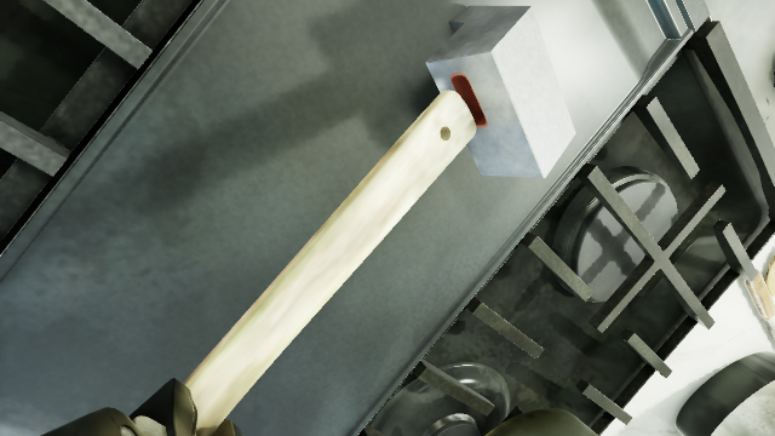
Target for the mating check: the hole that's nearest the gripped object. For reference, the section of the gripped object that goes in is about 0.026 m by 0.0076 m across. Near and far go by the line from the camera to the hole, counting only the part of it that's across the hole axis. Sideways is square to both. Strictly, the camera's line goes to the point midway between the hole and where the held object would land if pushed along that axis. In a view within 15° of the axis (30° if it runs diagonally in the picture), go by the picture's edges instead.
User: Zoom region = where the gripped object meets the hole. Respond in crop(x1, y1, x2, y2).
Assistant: crop(310, 60, 560, 310)
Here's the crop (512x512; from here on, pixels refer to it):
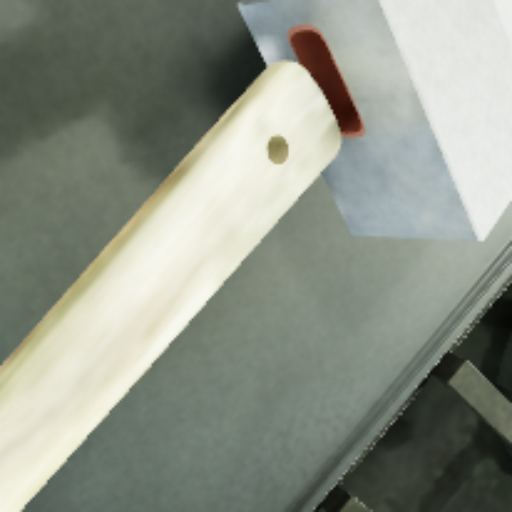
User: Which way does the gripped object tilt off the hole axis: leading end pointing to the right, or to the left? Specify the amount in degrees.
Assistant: 0°
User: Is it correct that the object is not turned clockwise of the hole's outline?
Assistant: Yes
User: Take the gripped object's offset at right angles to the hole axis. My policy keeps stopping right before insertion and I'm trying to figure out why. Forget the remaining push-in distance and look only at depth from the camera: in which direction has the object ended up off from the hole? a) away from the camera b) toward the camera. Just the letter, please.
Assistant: a
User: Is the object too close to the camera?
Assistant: No.
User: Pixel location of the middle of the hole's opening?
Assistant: x=326, y=83
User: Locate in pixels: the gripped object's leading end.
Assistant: x=315, y=97
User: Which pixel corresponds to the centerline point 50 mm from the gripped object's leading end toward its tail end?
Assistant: x=188, y=243
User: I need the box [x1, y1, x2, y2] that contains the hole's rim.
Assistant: [290, 30, 361, 133]
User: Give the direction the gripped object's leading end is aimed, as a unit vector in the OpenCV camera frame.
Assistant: [0.59, -0.70, 0.42]
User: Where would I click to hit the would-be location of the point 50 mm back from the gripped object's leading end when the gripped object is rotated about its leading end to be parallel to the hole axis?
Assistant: x=188, y=243
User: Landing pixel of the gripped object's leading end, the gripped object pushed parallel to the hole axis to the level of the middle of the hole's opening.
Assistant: x=322, y=88
